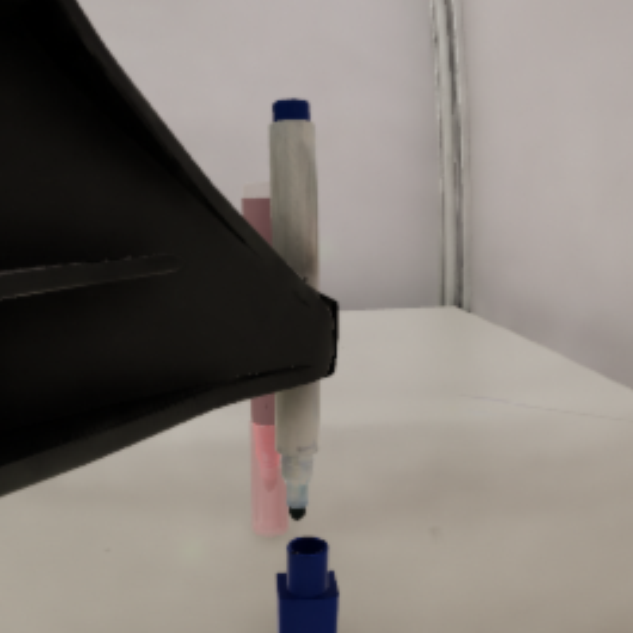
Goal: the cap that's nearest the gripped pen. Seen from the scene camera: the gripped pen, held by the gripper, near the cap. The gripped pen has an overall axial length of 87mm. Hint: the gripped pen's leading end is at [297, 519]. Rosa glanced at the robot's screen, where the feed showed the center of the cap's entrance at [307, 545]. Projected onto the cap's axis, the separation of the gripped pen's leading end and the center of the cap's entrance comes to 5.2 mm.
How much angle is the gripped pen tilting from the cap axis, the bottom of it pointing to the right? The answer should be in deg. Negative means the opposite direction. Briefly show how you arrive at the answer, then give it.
Bottom at [297, 519]
50 mm back along its center line: [296, 283]
If it were straight, that would be at [293, 285]
The difference has a component of 2.3 px to the right
At about 5.08 px/mm, that's 2.3 / 5.08 = 0.5 mm
Its tail end leans asin(0.5 / 50) = 1° that way, so its bottom points to the left
Final answer: -1
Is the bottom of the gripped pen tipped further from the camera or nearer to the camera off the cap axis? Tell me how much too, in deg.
nearer, 5 deg
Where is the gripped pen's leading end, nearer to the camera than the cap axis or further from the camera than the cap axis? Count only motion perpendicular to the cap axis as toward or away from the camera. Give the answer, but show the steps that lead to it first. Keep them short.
Bottom at [297, 519], cap at [307, 545]
Gap along the axis ≈ 5.2 mm
Pushed straight in, it lands at [297, 540]
Its miss has a component of 5.1 px further from the camera
Scale that way ≈ 2.26 px/mm
Offset = 5.1 / 2.26 = 2.3 mm
Final answer: further
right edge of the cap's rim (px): [325, 545]
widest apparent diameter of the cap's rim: 34 px
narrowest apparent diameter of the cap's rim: 17 px
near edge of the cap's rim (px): [307, 554]
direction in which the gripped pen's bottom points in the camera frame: [0.03, 0.99, 0.12]
